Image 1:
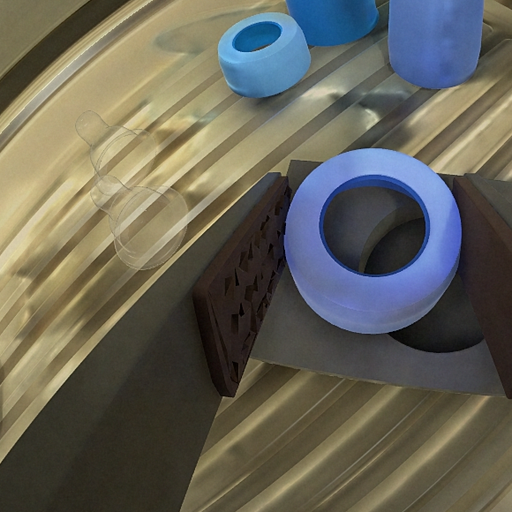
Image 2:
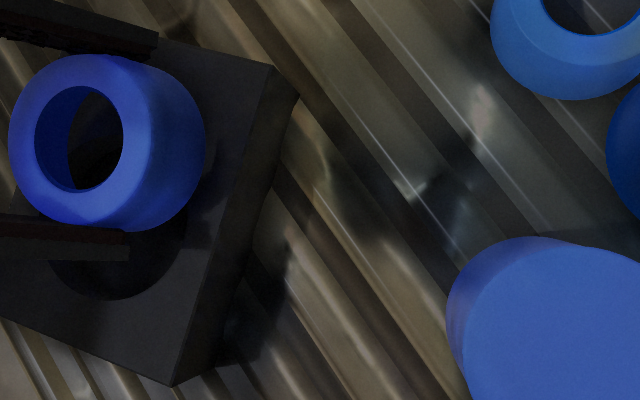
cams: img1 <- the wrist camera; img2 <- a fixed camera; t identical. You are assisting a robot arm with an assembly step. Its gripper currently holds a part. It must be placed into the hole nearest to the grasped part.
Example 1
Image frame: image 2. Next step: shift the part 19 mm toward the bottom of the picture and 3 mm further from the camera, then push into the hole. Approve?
No. Swing the part's tail end 5° toward the top of the picture, pivoting on its leading end. Then make that move, and guide it straight in.
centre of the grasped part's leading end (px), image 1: (371,252)
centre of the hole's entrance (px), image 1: (440,270)
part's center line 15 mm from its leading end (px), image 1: (373,232)
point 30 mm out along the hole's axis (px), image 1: (455,226)
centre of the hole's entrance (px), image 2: (110,216)
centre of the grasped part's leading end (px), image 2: (131,148)
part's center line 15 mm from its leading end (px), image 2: (94,142)
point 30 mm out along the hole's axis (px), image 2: (30,206)
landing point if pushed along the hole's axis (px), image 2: (138,150)
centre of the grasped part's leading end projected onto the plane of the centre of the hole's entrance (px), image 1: (372,256)
